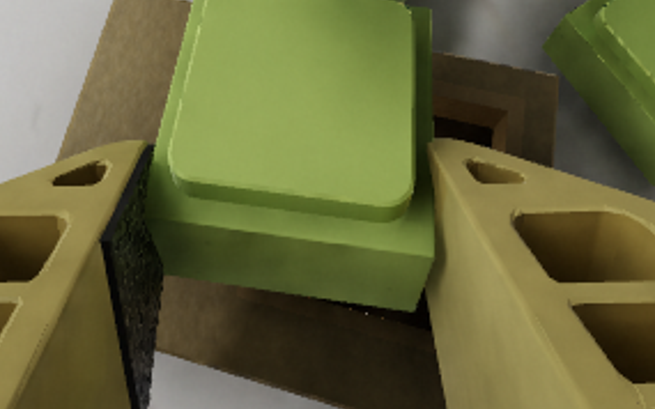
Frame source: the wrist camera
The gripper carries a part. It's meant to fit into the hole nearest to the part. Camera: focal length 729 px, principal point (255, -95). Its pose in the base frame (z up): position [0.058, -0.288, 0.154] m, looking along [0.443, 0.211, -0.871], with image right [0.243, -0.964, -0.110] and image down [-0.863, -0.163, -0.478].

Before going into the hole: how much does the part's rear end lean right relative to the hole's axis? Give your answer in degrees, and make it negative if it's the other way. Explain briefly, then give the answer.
Lower end at (298, 170)
20 mm back along its center line: (298, 97)
If it were straight, that would be at (288, 142)
The difference has a component of 10.9 px right
At about 8.52 px/mm, that's 10.9 / 8.52 = 1.3 mm
Its rear end leans asin(1.3 / 20) = 4° that way, so its lower end points left
So: 4
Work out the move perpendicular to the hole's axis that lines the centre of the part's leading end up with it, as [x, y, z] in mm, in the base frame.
[1.3, -12.5, 0.0]
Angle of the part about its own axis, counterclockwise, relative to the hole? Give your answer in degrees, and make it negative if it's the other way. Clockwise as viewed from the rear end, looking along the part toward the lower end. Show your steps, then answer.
Across its lower end, its midline runs from (187, 156) to (414, 185)
Matched to the hole, that would run from (190, 143) to (414, 198)
So it's rolled about 7° counterclockwise
So: 7
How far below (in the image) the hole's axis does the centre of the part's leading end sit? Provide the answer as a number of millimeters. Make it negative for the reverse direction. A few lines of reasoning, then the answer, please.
Lower end at (298, 170), hole at (386, 193)
Gap along the axis ≈ 11.1 mm
Pushed straight in, it lands at (302, 182)
Its miss has a component of 12.8 px up in the image
Scale that way ≈ 7.05 px/mm
Offset = 12.8 / 7.05 = 1.8 mm
So: -1.8
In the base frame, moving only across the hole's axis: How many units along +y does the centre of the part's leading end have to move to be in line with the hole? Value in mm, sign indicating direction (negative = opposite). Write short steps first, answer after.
Move right ≈ 12.4 mm, along [0.24, -0.97, 0.00]
Move down in the image ≈ 1.8 mm, along [-0.97, -0.24, 0.00]
y: 12.4 × -0.97 + 1.8 × -0.24 = -12.5 mm
So: -12.5
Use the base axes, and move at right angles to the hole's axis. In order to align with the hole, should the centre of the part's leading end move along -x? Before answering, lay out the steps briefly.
Move right ≈ 12.4 mm, along [0.24, -0.97, 0.00]
Move down in the image ≈ 1.8 mm, along [-0.97, -0.24, 0.00]
x: 12.4 × 0.24 + 1.8 × -0.97 = 1.2 mm
So: no
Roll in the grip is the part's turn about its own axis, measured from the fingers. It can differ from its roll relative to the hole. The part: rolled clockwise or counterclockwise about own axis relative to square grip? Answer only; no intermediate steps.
clockwise
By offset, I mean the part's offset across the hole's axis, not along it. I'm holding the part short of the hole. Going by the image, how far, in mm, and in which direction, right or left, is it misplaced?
12.4 mm, left
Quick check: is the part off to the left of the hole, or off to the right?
It's off to the left.
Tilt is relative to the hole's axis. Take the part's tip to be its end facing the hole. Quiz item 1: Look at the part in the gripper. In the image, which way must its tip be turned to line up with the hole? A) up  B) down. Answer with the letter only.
A
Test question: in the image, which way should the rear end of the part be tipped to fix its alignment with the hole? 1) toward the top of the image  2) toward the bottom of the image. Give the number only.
2
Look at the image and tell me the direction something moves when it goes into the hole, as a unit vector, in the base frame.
[0.00, 0.00, -1.00]
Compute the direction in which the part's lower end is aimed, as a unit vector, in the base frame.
[-0.28, 0.00, -0.96]
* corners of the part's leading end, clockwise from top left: (208, 60), (414, 82), (414, 313), (160, 274)
